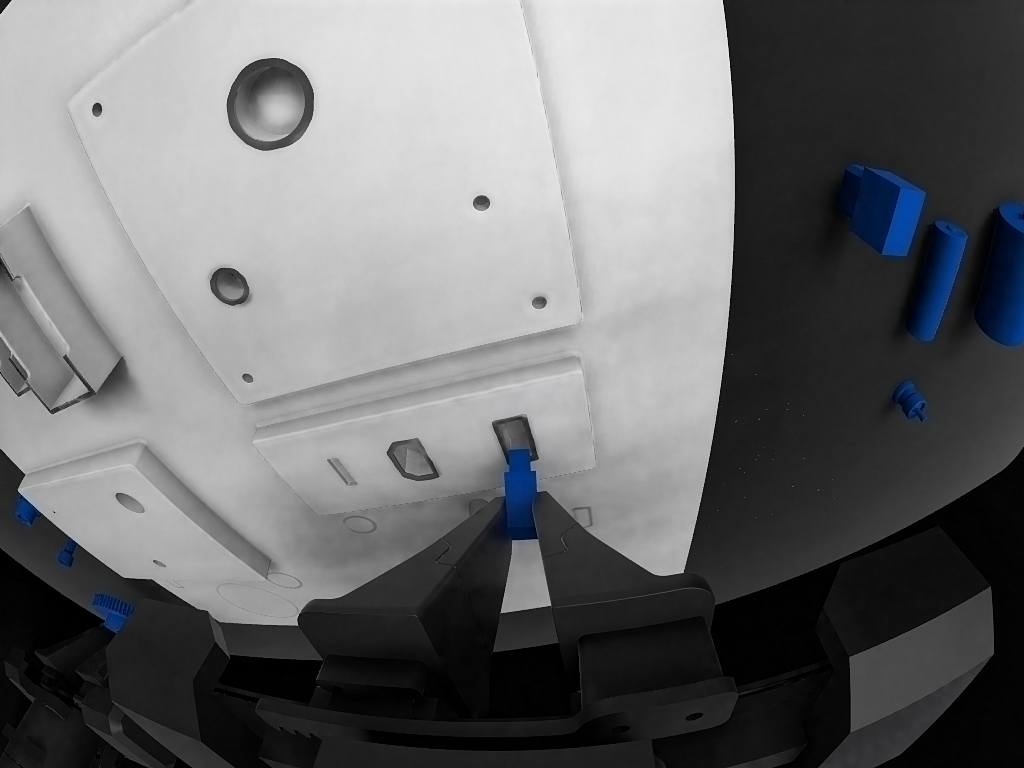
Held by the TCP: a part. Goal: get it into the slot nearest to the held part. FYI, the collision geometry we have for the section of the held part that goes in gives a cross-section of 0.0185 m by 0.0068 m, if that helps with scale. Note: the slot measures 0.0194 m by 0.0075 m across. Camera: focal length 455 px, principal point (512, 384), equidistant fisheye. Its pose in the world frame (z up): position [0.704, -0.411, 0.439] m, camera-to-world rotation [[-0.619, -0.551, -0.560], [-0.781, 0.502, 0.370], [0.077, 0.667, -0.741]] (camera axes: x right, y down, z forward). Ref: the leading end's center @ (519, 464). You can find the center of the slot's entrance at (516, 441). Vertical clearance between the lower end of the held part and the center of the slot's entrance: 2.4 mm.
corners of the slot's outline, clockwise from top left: (498, 425), (521, 420), (533, 457), (512, 461)
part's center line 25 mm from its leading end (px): (522, 530)
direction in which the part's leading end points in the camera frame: [-0.03, -0.72, 0.70]
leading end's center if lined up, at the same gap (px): (517, 447)
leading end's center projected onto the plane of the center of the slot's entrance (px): (519, 459)
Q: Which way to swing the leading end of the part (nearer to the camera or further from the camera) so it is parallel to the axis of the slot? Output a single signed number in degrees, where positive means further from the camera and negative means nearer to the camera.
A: 4
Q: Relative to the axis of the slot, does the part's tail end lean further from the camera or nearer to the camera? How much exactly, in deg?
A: further, 4°
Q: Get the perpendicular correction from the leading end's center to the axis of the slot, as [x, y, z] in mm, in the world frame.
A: [8.1, -5.2, 0.0]
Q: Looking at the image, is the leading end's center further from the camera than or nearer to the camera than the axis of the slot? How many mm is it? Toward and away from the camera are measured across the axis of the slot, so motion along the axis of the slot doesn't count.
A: further, 10 mm
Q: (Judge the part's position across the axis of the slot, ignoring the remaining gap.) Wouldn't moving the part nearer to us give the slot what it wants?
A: Yes
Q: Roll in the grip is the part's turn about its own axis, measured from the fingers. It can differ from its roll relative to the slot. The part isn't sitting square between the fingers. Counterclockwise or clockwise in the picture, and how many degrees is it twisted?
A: Clockwise, 8°
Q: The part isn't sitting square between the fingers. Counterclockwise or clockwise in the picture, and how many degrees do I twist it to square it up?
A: Counterclockwise, 8°
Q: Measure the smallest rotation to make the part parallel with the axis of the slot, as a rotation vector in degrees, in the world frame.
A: [5, 1, 0]
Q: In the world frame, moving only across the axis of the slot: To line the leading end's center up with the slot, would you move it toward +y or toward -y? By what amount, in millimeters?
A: -y, 5 mm
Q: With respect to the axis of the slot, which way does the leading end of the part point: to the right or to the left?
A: right
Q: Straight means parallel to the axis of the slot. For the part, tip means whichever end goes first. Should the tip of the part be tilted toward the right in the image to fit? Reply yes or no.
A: no
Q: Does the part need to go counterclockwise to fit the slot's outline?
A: Yes
